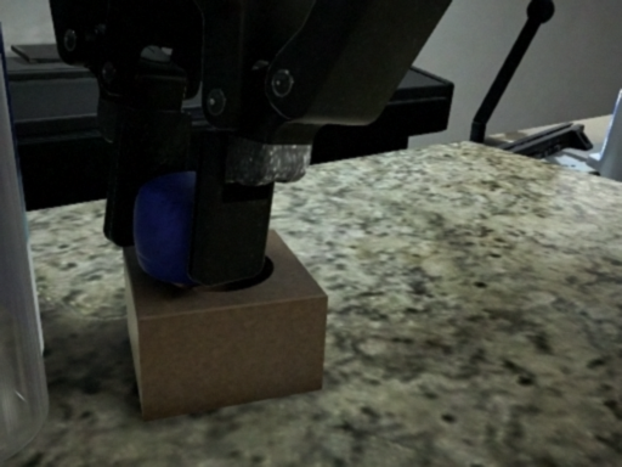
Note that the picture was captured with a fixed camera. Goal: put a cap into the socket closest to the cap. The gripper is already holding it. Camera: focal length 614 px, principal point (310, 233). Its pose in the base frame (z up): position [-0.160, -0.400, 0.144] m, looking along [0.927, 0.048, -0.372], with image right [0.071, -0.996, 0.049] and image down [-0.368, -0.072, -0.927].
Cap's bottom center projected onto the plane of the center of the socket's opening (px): (194, 270)
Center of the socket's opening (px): (218, 266)
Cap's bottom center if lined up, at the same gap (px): (218, 257)
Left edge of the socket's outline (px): (160, 267)
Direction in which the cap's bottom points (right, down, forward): [-0.04, 0.92, 0.39]
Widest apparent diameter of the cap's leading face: 107 px
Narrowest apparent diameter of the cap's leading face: 46 px

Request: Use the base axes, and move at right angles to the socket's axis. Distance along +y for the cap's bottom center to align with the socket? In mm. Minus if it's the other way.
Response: -6

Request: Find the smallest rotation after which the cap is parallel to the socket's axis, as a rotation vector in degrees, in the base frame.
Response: [0, 1, 0]

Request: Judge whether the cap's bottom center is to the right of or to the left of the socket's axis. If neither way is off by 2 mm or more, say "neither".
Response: Left

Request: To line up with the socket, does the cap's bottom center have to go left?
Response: No
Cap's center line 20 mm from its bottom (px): (191, 194)
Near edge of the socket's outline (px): (219, 292)

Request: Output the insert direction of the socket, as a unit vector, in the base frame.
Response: [0.00, 0.00, -1.00]
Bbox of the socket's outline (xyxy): [160, 244, 273, 292]
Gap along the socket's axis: 3 mm

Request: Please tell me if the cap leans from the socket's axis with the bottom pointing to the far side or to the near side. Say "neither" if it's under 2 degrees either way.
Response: neither
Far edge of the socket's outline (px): (217, 244)
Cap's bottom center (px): (194, 261)
